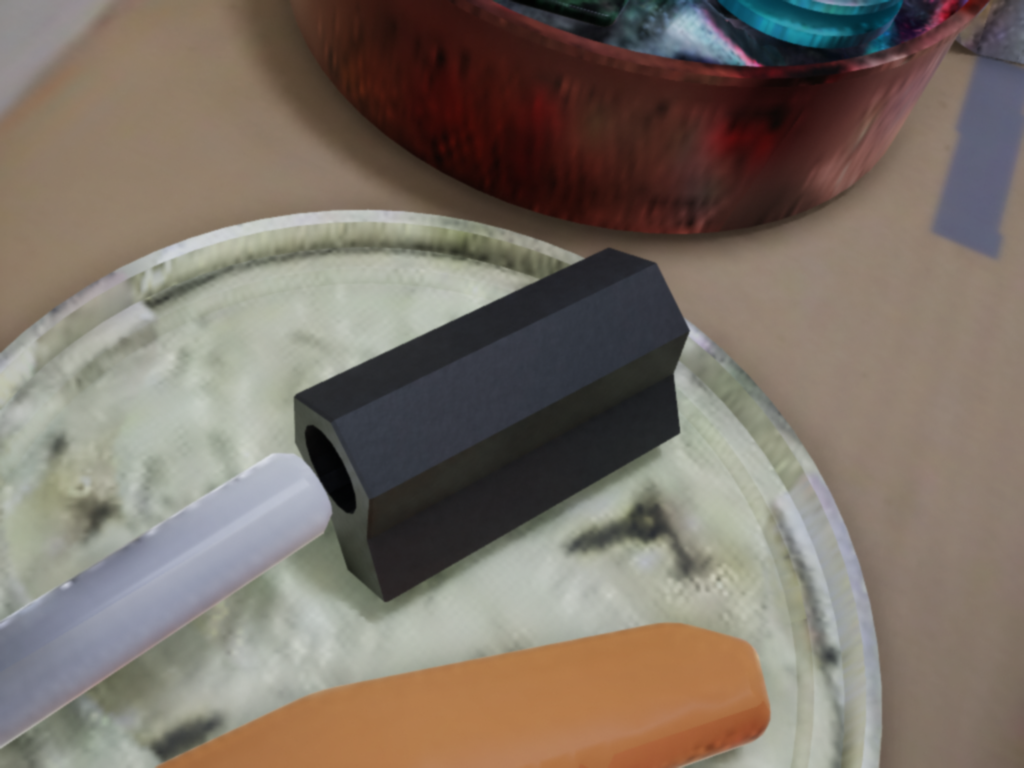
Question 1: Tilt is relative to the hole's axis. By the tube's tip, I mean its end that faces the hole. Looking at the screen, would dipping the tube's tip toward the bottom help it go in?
Yes
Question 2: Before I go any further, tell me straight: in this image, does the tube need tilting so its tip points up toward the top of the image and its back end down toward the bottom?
No
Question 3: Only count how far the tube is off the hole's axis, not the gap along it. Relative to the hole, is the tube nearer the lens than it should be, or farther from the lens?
Nearer
